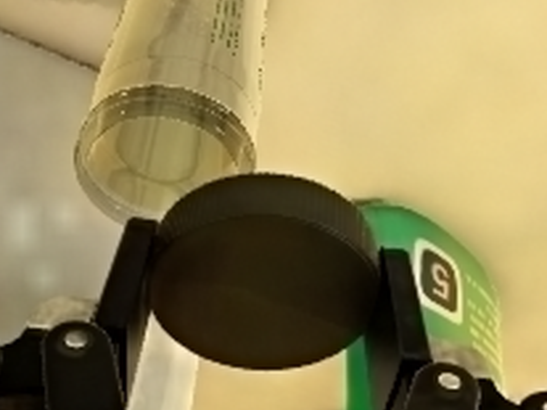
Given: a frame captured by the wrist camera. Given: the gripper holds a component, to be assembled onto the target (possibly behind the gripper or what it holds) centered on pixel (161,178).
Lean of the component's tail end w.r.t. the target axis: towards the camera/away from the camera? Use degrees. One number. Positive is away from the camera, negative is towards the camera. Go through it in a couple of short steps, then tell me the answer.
Leading end at (264, 260)
10 mm back along its center line: (263, 292)
If it were straight, that would be at (263, 295)
The difference has a component of 2.7 px towards the camera
At about 2.77 px/mm, that's 2.7 / 2.77 = 1.0 mm
Its tail end leans asin(1.0 / 10) = 6° that way, so its leading end points away from the camera
=> -6
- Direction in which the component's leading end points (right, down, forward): [0.04, -0.54, 0.84]
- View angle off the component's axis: 45°
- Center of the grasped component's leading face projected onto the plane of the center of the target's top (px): (268, 189)
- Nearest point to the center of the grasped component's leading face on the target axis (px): (147, 247)
